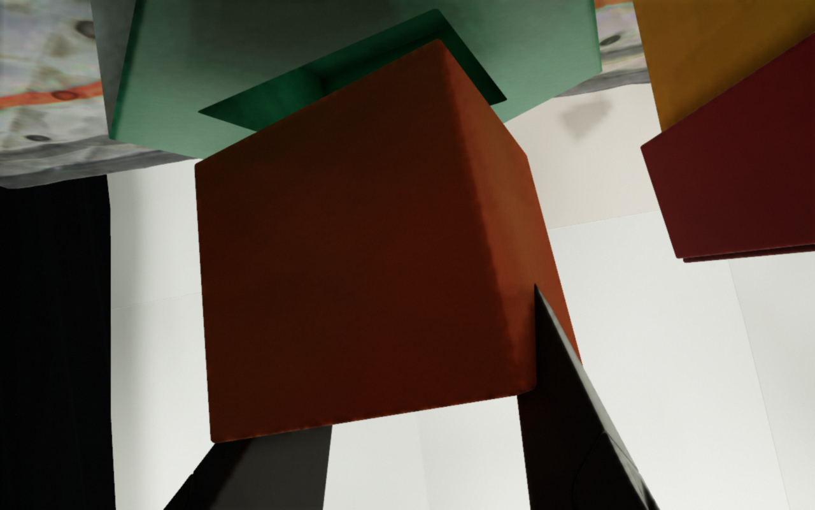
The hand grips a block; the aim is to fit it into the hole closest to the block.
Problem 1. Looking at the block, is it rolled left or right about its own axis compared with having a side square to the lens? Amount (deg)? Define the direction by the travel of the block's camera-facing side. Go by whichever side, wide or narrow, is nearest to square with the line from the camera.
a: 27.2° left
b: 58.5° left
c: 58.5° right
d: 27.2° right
a

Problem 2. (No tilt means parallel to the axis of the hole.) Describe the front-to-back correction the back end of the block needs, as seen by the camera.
Leaning away from the camera

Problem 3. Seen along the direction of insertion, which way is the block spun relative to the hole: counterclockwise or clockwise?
It's spun counterclockwise.

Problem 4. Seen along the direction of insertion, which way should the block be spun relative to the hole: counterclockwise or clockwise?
It should be spun clockwise.

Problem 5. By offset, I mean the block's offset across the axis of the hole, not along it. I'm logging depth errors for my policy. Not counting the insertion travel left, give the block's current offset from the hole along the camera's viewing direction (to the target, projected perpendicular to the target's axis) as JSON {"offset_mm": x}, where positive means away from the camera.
{"offset_mm": -7.3}
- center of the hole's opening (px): x=369, y=105
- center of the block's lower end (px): x=377, y=158
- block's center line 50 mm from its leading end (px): x=414, y=369
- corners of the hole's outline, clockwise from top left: x=195, y=111, x=437, y=7, x=507, y=99, x=334, y=156
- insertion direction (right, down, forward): [-0.18, -0.98, 0.07]
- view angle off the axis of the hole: 68.1°
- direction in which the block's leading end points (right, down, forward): [-0.17, -0.95, 0.27]
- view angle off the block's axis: 62.7°
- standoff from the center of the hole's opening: 16.0 mm
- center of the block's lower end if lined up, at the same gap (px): x=380, y=165
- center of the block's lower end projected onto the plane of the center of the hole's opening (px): x=366, y=93
